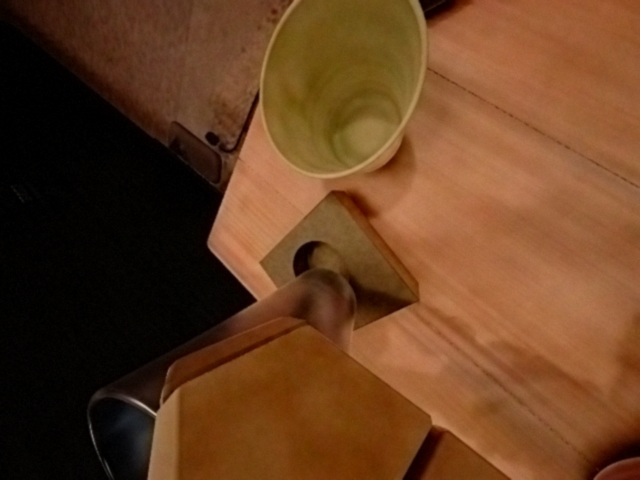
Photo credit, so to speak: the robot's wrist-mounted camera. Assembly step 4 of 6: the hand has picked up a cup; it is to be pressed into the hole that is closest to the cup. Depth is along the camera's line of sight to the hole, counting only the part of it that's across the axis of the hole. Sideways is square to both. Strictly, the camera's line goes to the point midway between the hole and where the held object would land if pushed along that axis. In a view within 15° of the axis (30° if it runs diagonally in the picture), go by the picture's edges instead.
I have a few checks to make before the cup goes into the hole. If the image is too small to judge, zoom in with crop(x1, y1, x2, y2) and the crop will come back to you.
crop(250, 200, 410, 360)
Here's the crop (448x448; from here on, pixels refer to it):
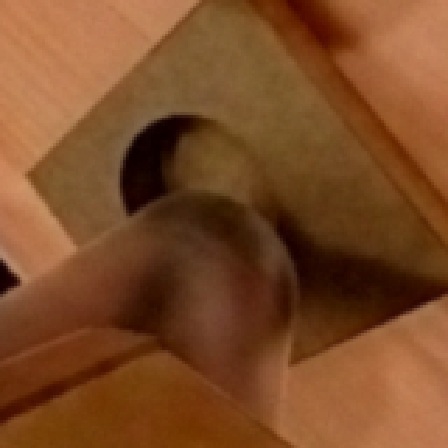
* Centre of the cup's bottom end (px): [209, 271]
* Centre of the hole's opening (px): [194, 199]
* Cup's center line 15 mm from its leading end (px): [189, 302]
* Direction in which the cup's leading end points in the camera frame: [0.35, -0.23, 0.91]
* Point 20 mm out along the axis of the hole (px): [164, 224]
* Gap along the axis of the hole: 27.1 mm
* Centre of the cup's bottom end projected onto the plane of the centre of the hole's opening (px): [244, 229]

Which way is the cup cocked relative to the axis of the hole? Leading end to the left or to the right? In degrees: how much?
3.7° left

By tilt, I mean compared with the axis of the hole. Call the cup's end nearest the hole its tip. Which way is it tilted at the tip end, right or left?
left
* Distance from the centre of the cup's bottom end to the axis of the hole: 18.9 mm
